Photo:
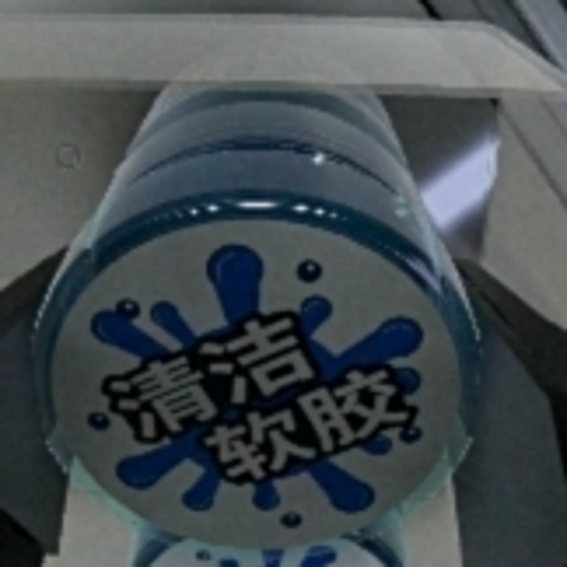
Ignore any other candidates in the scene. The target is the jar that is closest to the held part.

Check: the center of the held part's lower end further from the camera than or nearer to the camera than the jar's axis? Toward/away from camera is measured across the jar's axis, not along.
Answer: nearer
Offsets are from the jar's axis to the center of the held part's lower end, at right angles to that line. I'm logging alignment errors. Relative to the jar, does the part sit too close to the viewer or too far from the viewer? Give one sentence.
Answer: It sits too close to the viewer.
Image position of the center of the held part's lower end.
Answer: (258, 347)
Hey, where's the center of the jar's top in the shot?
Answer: (259, 316)
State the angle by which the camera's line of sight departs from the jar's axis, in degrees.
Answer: 31
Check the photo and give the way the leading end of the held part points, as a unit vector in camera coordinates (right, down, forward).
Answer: [-0.02, -0.35, 0.94]
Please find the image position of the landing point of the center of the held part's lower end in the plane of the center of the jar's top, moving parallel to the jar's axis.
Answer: (260, 300)
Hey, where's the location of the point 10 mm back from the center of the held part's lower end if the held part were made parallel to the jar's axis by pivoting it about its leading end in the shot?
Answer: (255, 384)
